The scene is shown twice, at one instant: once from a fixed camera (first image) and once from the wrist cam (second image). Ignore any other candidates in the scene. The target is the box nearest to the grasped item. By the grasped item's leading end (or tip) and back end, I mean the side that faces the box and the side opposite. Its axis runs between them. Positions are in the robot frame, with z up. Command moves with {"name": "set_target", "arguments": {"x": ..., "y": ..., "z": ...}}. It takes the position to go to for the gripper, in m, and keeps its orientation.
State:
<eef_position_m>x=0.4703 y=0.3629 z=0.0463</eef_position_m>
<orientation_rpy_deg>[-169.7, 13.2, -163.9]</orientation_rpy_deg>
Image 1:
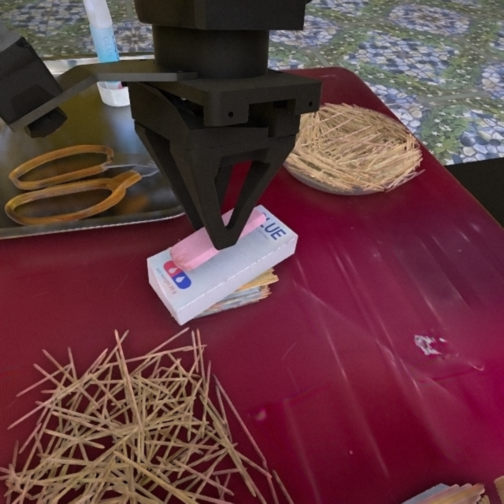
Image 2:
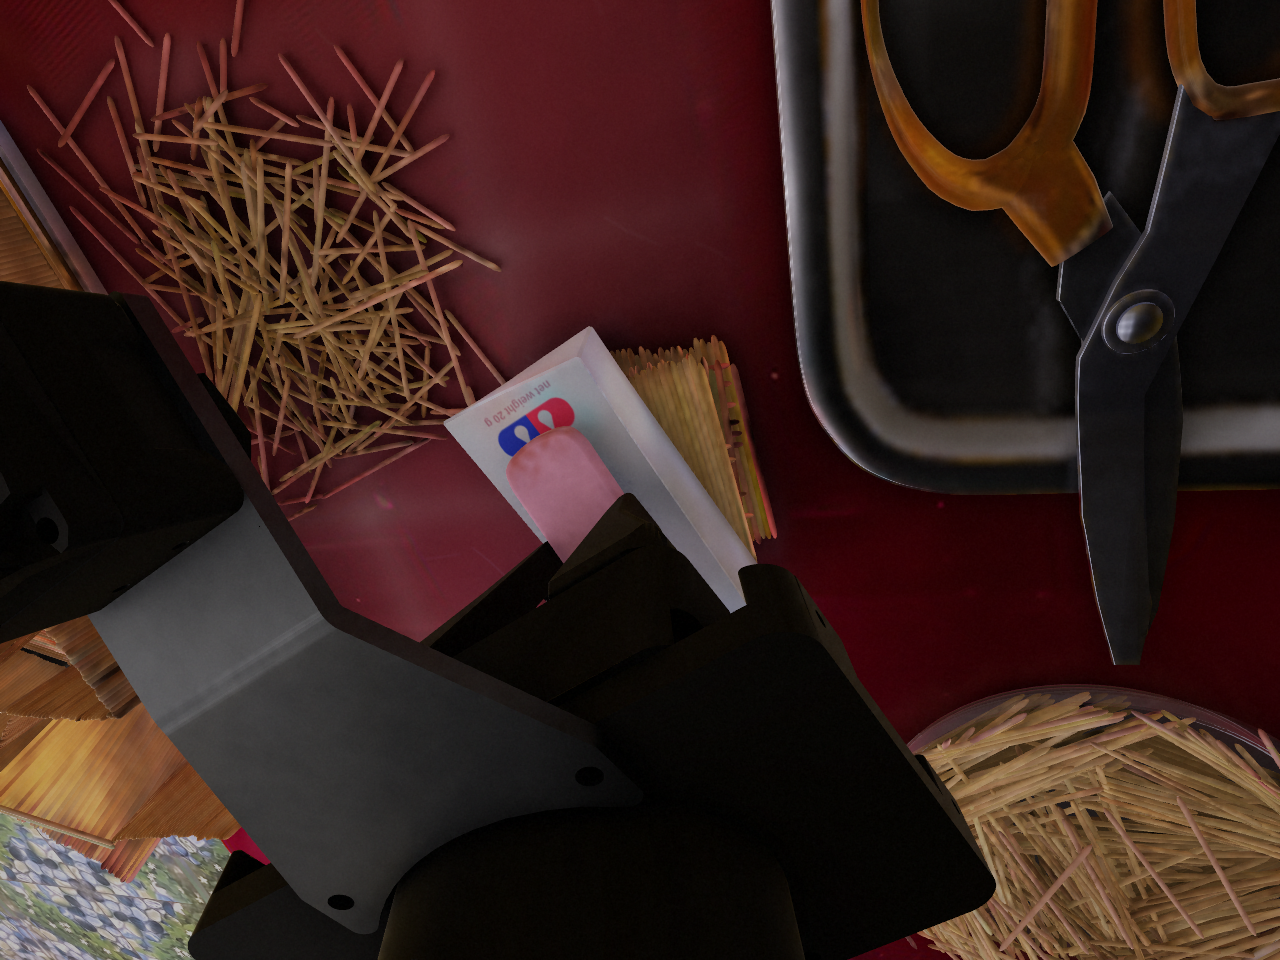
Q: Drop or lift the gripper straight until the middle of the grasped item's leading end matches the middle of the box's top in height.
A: {"name": "set_target", "arguments": {"x": 0.4703, "y": 0.3629, "z": 0.0367}}

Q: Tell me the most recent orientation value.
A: [-169.7, 13.2, -163.9]
